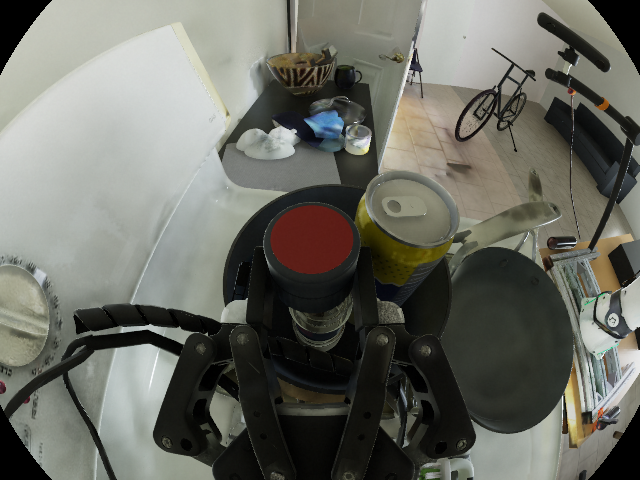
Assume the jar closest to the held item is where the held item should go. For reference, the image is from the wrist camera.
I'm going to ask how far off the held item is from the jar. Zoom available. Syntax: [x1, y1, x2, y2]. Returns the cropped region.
[230, 210, 360, 340]
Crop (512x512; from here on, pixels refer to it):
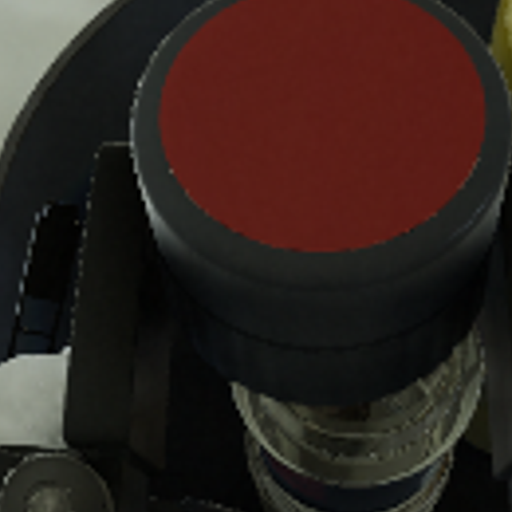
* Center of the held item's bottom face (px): (325, 250)
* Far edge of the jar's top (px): (360, 231)
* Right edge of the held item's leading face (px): (491, 252)
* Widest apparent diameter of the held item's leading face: 329 px
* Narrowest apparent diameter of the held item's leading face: 294 px
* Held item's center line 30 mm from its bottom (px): (322, 124)
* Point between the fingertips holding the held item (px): (325, 168)
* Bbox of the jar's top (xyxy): [247, 231, 470, 439]
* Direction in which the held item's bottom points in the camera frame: [-0.01, 0.56, 0.83]
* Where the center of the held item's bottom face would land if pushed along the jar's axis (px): (326, 303)
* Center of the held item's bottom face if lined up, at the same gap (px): (362, 280)

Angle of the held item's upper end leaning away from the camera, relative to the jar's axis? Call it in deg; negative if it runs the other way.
0

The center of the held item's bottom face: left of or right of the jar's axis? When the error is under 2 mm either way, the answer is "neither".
Left

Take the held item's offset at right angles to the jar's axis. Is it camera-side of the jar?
No.

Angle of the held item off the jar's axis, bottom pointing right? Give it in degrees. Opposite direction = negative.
0
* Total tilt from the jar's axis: 1°
